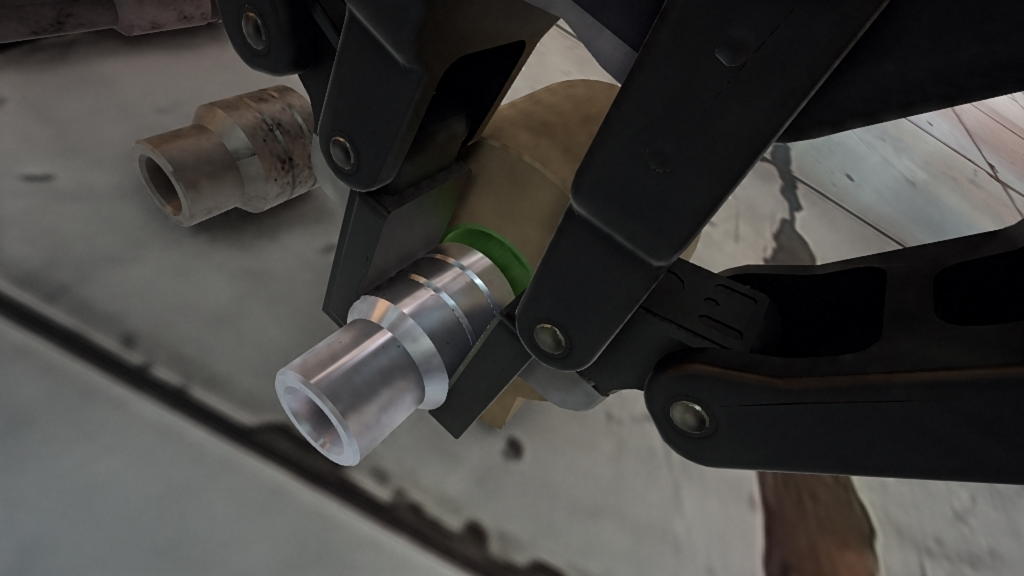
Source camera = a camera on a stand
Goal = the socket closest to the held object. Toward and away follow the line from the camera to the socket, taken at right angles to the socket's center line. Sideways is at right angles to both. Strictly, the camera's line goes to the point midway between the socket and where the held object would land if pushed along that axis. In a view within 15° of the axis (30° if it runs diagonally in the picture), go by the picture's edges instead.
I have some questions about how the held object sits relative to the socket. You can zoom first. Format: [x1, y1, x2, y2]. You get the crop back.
[290, 120, 630, 460]
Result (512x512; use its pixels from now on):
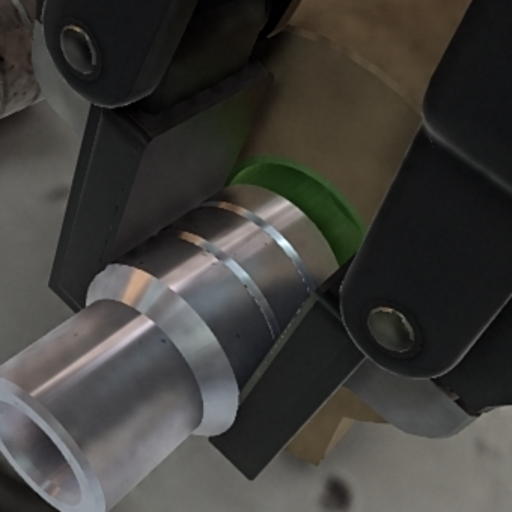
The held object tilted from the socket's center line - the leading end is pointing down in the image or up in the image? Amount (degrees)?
0°
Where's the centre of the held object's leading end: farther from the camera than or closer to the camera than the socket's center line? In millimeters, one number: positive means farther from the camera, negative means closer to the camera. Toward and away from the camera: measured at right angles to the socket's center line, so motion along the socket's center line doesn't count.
2.8
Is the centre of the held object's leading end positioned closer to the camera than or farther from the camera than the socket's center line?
Farther
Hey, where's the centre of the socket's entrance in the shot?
(294, 247)
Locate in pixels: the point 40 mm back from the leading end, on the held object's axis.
(51, 441)
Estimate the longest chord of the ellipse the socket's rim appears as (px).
185 px
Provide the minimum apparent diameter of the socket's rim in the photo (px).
119 px
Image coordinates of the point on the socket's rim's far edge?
(252, 282)
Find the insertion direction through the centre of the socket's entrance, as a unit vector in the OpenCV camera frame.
[0.55, -0.49, 0.67]
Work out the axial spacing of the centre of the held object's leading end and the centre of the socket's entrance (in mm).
2.5 mm
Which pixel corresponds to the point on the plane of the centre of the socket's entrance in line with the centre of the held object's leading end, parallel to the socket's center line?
(283, 253)
